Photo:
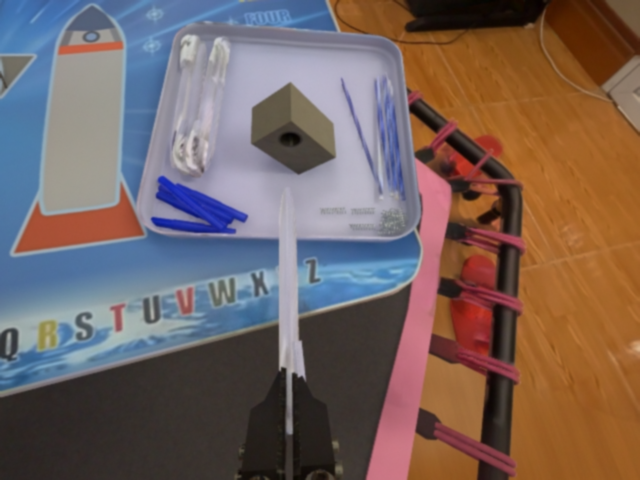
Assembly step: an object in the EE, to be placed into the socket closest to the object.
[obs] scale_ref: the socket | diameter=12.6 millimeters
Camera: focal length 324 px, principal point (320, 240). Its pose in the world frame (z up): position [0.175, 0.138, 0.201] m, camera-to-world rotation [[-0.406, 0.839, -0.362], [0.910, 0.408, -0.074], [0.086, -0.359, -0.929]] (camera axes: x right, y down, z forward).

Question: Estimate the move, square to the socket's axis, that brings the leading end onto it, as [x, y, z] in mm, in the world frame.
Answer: [-1.1, 2.2, 3.9]

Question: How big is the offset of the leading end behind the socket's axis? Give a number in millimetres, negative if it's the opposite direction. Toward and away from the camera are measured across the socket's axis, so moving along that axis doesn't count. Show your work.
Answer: Leading end at (287, 188), socket at (290, 139)
Gap along the axis ≈ 32.7 mm
Pushed straight in, it lands at (286, 143)
Its miss has a component of 4.0 px away from the viewer
Scale that way ≈ 1.02 px/mm
Offset = 4.0 / 1.02 = 3.9 mm
Answer: 3.9

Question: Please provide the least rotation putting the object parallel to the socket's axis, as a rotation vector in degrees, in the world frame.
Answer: [0, -1, 0]

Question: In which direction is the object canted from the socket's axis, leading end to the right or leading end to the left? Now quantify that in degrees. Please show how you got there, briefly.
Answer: Leading end at (287, 188)
50 mm back along its center line: (288, 269)
If it were straight, that would be at (288, 269)
The difference has a component of 0.5 px to the left
At about 1.84 px/mm, that's 0.5 / 1.84 = 0.3 mm
Its tail end leans asin(0.3 / 50) = 0° that way
Answer: 0 degrees

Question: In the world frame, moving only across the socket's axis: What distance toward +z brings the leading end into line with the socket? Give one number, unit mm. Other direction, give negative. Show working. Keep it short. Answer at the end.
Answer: Move to the right ≈ 2.5 mm, along [-0.45, 0.89, 0.01]
Move away from the viewer ≈ -3.9 mm, along [0.00, 0.01, -1.00]
z: 2.5 × 0.01 + -3.9 × -1.0 = 3.9 mm
Answer: 3.9

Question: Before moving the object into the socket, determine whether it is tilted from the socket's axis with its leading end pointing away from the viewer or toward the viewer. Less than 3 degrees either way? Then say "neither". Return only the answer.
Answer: neither
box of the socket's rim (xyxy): [280, 132, 300, 145]
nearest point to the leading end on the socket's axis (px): (291, 185)
